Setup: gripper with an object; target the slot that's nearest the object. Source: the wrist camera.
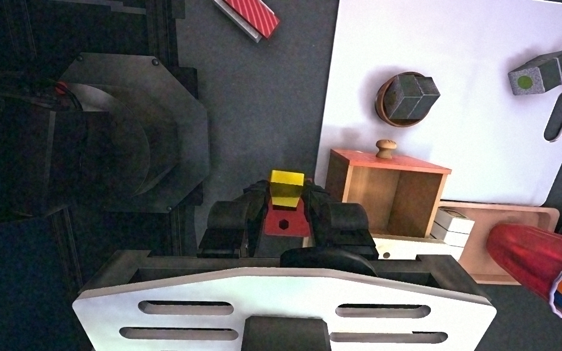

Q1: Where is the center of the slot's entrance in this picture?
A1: (284, 204)

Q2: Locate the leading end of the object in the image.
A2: (284, 201)

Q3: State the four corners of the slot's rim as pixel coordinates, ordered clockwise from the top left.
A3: (273, 198), (296, 200), (296, 211), (272, 209)

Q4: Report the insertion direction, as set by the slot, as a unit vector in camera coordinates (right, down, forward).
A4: [0.00, 0.28, 0.96]

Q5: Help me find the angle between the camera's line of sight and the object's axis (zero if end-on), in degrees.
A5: 14

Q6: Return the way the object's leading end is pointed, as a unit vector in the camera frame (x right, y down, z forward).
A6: [-0.01, 0.34, 0.94]

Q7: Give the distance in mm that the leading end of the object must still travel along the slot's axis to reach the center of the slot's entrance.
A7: Unclear from nearly end-on: about 17 to 45 mm. A side view would settle it.

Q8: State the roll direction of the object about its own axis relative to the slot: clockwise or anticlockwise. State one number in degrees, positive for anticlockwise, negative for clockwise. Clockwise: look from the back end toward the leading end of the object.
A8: -4

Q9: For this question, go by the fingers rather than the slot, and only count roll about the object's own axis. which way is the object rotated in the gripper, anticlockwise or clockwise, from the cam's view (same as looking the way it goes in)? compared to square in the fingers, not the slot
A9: clockwise

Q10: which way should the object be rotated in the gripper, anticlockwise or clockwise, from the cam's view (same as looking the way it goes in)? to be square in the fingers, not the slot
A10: anticlockwise

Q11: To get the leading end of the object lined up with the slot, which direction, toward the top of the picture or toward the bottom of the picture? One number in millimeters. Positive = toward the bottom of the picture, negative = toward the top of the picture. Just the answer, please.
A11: -0.3

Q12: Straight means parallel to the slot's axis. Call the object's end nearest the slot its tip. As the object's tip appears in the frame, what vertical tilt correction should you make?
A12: Tip tilted up

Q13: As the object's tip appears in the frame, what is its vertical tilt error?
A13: Tip tilted down
